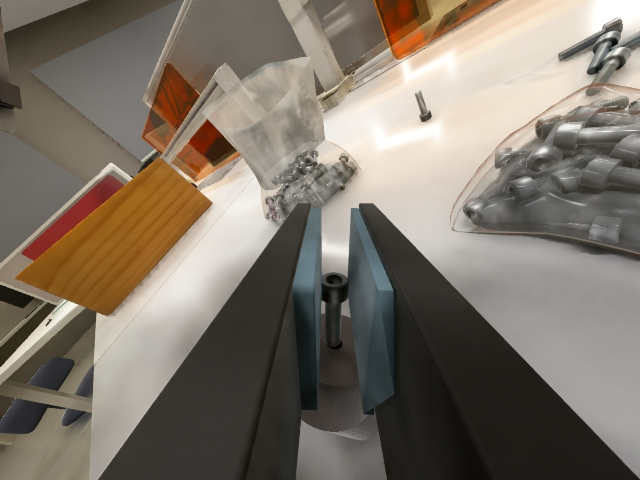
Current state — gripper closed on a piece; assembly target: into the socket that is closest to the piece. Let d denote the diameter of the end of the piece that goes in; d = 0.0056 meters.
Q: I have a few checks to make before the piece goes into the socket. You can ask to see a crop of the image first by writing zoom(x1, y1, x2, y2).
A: zoom(260, 250, 400, 390)
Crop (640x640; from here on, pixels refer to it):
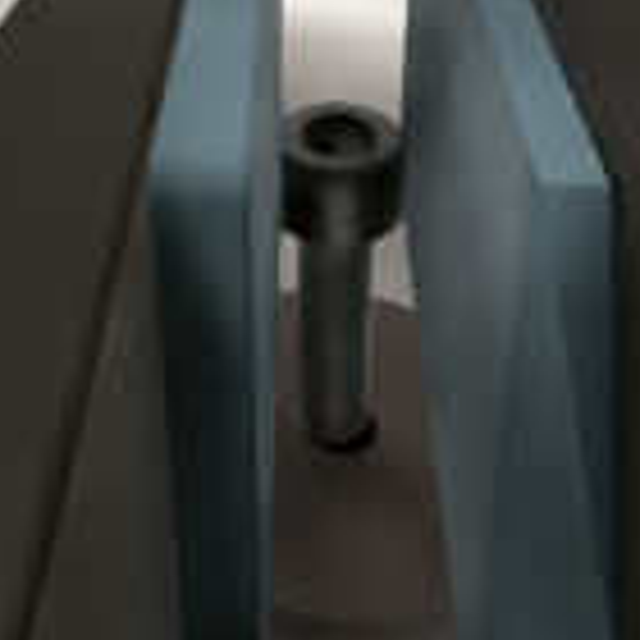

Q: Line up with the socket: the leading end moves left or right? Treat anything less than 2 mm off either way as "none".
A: none

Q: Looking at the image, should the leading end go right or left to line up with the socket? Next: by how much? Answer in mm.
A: Right, 1 mm

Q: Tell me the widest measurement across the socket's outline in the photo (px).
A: 79 px

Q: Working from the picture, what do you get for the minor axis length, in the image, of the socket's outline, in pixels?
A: 57 px

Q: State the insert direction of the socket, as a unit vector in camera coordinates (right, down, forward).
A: [-0.08, 0.94, 0.32]

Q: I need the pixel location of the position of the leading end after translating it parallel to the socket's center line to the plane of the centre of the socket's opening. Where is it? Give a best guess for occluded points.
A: (328, 443)

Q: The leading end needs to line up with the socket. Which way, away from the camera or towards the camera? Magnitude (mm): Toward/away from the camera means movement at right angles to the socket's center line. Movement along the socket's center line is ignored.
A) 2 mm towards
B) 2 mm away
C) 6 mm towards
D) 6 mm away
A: B

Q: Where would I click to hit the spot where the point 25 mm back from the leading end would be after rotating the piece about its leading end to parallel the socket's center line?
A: (366, 135)

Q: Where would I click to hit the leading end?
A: (332, 417)

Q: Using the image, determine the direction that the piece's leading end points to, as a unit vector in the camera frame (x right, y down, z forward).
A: [0.01, 0.92, 0.39]

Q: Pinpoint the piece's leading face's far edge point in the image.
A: (335, 390)

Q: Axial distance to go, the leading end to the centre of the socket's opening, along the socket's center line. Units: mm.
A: 3 mm

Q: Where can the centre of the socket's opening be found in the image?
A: (338, 424)

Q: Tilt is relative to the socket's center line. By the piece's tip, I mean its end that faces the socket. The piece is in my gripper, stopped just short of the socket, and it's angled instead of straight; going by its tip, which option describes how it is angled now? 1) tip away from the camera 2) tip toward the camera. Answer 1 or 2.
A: 1

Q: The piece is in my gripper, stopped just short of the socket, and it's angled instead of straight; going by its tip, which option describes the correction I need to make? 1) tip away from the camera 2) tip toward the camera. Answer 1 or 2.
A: 2

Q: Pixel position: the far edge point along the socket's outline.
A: (342, 395)
